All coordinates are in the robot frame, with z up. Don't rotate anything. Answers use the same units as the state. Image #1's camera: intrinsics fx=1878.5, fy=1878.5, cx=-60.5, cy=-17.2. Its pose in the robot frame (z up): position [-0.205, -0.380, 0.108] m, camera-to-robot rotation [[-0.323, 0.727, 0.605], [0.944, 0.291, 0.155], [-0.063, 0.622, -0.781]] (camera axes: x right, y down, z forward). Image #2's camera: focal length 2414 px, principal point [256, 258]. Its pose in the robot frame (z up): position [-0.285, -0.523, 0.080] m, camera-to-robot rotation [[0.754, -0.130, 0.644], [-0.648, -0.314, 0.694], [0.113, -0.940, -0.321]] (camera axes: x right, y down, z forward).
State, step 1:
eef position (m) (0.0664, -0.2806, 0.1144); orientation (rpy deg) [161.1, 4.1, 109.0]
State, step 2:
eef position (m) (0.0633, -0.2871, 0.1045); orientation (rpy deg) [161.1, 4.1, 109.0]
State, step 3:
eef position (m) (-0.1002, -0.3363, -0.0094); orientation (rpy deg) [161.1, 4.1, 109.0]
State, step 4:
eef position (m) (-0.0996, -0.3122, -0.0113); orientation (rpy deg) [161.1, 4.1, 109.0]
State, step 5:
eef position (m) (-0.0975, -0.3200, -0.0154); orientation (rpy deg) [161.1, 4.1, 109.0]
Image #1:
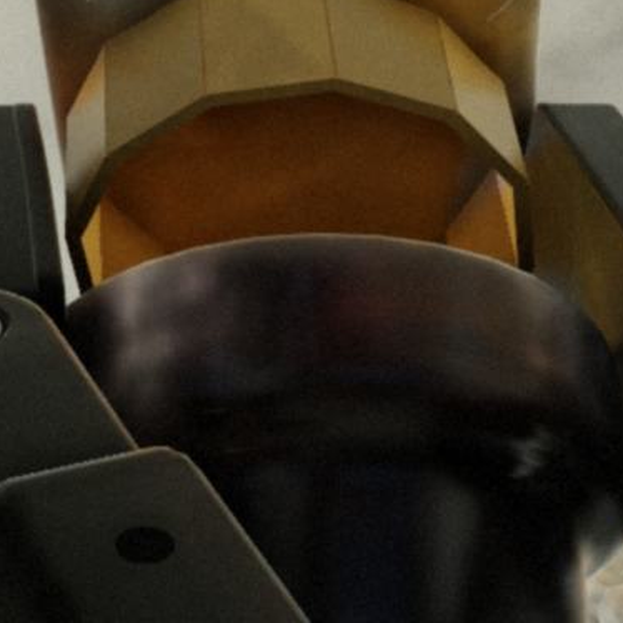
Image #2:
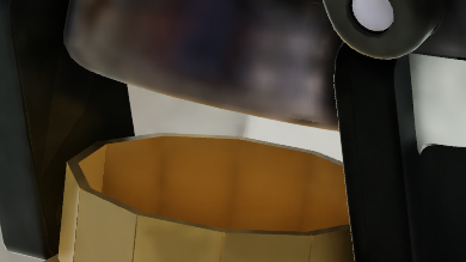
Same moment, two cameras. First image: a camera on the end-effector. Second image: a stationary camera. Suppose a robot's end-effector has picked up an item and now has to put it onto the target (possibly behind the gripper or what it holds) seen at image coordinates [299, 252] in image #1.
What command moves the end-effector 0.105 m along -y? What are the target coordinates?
(-0.0975, -0.4250, -0.0154)

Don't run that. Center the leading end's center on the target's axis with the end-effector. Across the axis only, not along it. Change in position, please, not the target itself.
(-0.0030, -0.0015, 0.0000)

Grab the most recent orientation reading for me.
[161.1, 4.1, 109.0]

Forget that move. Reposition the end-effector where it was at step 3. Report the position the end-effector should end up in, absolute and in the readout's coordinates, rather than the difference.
(-0.1002, -0.3363, -0.0094)
